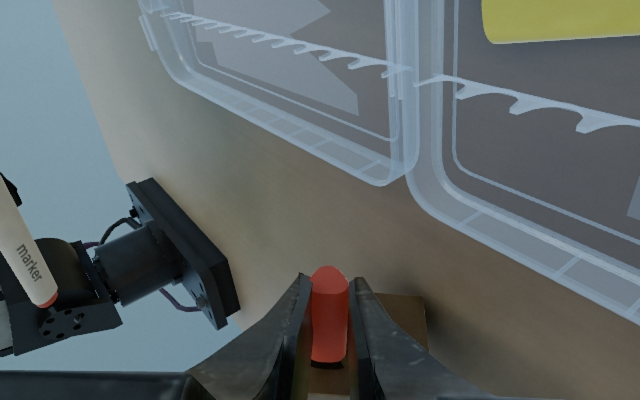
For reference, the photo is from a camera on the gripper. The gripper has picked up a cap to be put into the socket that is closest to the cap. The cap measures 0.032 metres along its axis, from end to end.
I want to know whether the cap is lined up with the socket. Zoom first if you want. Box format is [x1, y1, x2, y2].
[220, 220, 400, 400]
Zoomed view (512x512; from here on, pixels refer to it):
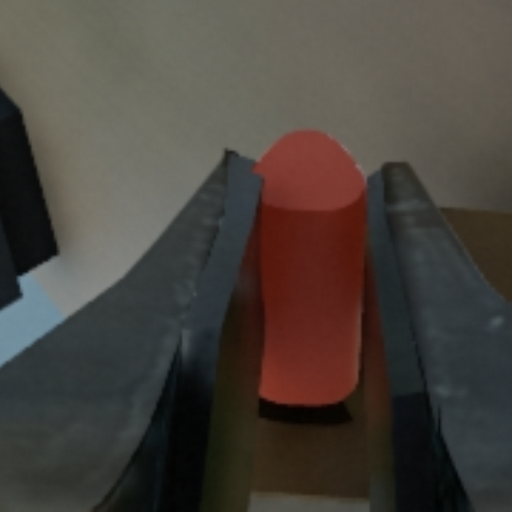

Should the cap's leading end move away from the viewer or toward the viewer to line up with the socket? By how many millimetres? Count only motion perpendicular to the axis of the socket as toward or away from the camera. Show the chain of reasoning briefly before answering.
Leading end at (302, 363), socket at (304, 360)
Gap along the axis ≈ 6.3 mm
Pushed straight in, it lands at (297, 385)
Its miss has a component of 26.4 px toward the viewer
Scale that way ≈ 7.89 px/mm
Offset = 26.4 / 7.89 = 3.3 mm
Final answer: 3.3 mm away

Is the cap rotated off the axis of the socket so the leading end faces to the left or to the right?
right

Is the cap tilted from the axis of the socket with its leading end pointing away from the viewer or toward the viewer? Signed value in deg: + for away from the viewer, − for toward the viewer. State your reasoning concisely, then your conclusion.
If it were straight, the cap would be seen about 25° from end-on
It's seen about 35° from end-on
Its tail end leans 35 - 25 = 10° away from the viewer, so its leading end points toward the viewer
Final answer: -10

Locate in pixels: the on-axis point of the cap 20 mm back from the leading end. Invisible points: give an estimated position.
(305, 250)

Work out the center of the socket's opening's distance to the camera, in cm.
17.2 cm

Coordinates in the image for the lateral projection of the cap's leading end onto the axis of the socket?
(309, 337)

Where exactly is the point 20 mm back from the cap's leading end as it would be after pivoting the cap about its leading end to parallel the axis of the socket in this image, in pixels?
(321, 282)
